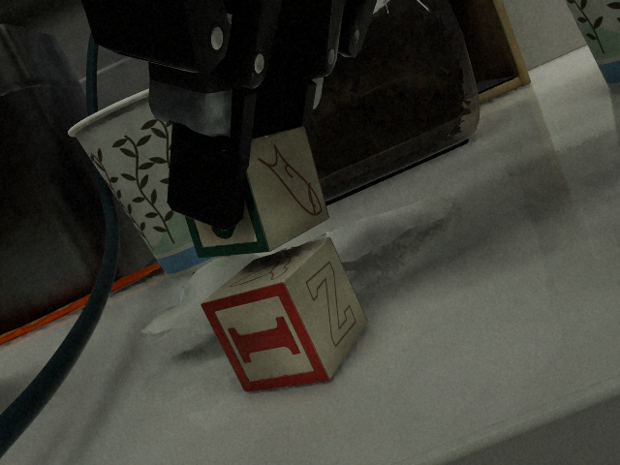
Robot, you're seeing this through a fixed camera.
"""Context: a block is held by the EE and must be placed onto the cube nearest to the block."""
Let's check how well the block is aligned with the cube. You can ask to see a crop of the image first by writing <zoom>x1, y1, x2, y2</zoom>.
<zoom>110, 100, 350, 340</zoom>
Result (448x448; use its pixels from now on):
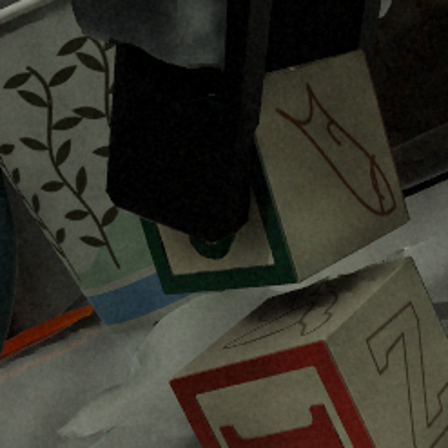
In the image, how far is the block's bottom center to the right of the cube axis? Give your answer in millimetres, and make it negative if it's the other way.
3.4
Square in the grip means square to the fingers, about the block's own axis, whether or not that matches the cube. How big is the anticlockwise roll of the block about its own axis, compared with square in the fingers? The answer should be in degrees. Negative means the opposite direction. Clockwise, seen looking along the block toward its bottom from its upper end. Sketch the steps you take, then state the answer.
Across its bottom, its midline runs from [226, 265] to [358, 251]
Square in the fingers, that would run from [217, 269] to [366, 246]
So it's rolled about 10° clockwise
Answer: -10
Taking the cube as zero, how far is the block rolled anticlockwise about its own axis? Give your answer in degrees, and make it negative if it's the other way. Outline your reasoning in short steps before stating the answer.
Across its bottom, its midline runs from [226, 265] to [358, 251]
Matched to the cube, that would run from [218, 269] to [366, 246]
So it's rolled about 8° clockwise
Answer: -8
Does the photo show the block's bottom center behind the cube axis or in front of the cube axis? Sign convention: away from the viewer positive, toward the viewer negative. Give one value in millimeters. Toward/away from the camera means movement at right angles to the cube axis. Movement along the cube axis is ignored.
13.3
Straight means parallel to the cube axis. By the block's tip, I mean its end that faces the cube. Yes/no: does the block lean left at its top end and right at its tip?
no
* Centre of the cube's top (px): [292, 315]
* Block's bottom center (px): [289, 258]
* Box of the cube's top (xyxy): [164, 253, 413, 381]
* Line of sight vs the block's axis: 79 degrees
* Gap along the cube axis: 5.9 mm
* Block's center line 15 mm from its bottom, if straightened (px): [250, 175]
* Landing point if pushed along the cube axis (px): [304, 290]
